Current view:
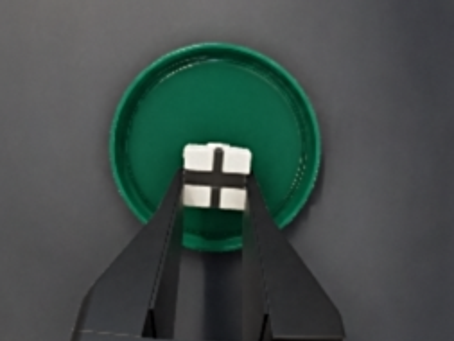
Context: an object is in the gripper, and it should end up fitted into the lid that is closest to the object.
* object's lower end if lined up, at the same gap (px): x=213, y=153
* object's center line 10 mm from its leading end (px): x=212, y=177
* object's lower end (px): x=213, y=172
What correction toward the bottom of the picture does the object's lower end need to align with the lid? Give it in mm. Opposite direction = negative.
-8
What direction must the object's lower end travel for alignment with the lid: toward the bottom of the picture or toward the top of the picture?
up
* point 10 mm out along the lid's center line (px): x=213, y=154
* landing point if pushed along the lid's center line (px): x=213, y=169
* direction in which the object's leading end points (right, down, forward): [0.04, -0.22, 0.97]
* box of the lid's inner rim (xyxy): [114, 48, 315, 247]
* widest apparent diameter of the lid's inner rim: 202 px
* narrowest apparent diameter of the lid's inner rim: 198 px
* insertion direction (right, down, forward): [0.06, -0.22, 0.97]
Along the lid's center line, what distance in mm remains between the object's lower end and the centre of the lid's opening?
Hard to tell from nearly end-on: probably 2 to 21 mm. A side view would help.
